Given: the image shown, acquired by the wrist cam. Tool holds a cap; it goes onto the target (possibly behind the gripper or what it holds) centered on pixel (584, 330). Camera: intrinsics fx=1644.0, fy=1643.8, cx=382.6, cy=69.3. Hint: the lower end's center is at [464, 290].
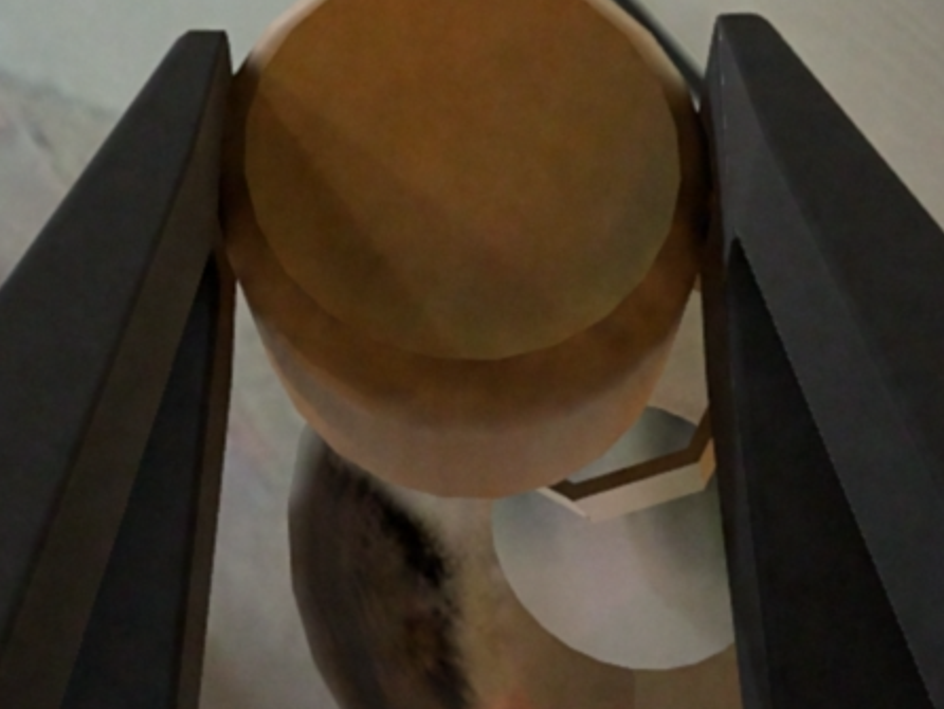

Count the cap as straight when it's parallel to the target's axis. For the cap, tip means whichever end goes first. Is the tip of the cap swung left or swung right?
It's swung left.

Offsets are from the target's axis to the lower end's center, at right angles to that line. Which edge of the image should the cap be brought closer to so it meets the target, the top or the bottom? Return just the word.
bottom

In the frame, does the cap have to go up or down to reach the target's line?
It has to go down in the frame.

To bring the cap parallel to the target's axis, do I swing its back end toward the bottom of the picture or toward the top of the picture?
Down

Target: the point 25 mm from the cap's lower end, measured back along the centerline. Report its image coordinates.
[482, 170]

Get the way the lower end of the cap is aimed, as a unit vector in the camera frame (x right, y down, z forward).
[0.00, 0.44, 0.90]

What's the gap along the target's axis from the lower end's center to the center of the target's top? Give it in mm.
Hard to tell from nearly end-on: probably 5 to 20 mm. A look from the side would settle it.

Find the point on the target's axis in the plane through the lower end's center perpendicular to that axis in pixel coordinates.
[572, 305]

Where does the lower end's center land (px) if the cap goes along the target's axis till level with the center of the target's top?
[483, 316]

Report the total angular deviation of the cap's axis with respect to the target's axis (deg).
13.4°
